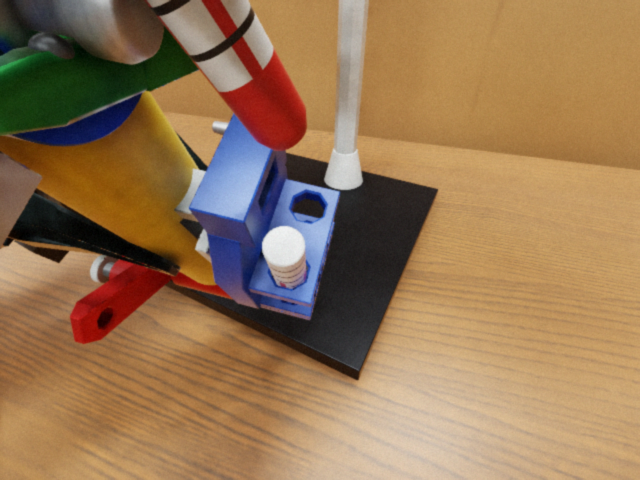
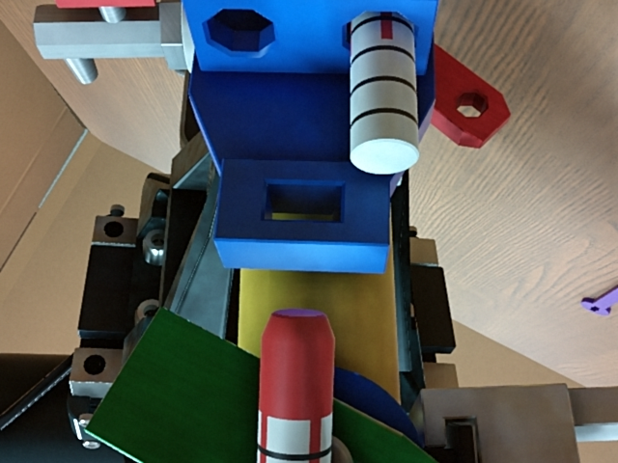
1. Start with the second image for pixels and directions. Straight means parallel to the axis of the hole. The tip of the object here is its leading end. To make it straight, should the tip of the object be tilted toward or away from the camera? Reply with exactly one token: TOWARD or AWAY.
AWAY

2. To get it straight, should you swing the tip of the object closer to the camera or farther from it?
farther

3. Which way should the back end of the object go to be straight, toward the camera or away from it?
Toward the camera, by 26°.

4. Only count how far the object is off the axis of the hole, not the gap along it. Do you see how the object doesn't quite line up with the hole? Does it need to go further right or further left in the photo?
It needs to go further left.

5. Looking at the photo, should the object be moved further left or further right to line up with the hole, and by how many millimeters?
Further left, 9.9 mm

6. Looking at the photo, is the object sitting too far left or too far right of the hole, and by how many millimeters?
Too far right, 9.9 mm

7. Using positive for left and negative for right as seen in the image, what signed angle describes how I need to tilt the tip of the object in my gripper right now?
-2°

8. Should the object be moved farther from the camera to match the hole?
Yes

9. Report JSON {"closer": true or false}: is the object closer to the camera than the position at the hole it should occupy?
{"closer": true}
